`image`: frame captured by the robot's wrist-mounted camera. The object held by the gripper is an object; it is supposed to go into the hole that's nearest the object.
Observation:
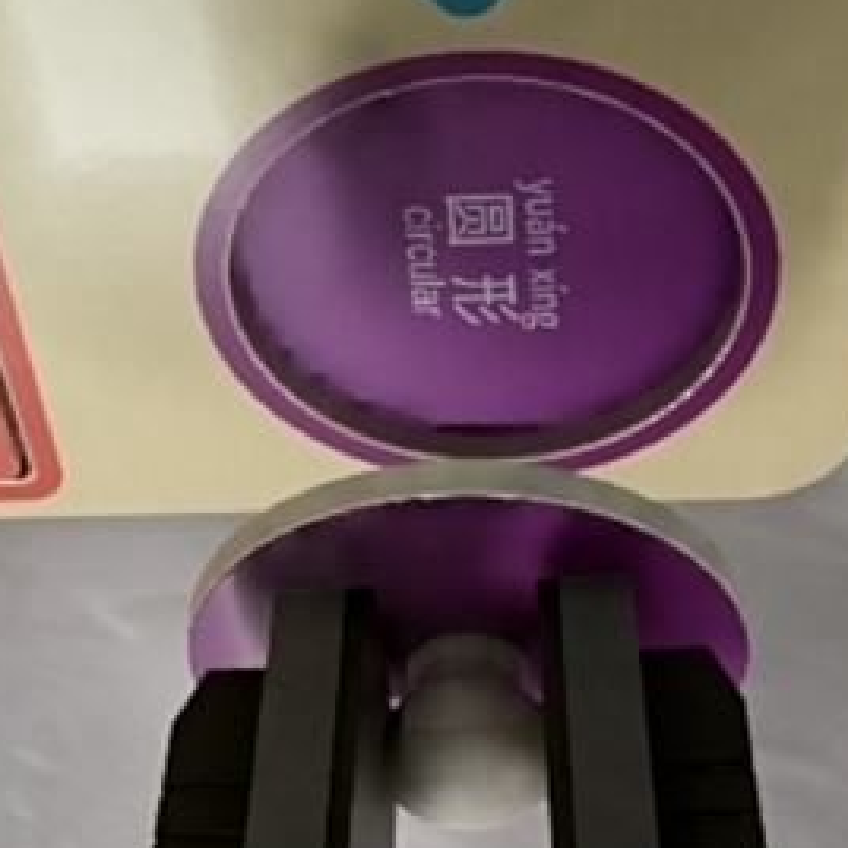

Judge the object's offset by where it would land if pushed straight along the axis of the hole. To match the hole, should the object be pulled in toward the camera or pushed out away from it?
Pulled in

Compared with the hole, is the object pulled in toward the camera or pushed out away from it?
Pushed out

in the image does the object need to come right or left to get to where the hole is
right

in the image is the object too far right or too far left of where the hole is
too far left

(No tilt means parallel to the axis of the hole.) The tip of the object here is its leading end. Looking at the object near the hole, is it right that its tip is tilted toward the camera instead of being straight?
Yes

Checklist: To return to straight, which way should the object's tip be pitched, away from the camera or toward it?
The tip should be pitched 4° away from the camera.

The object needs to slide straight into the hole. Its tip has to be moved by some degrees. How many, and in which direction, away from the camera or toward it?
4 degrees, away from the camera.
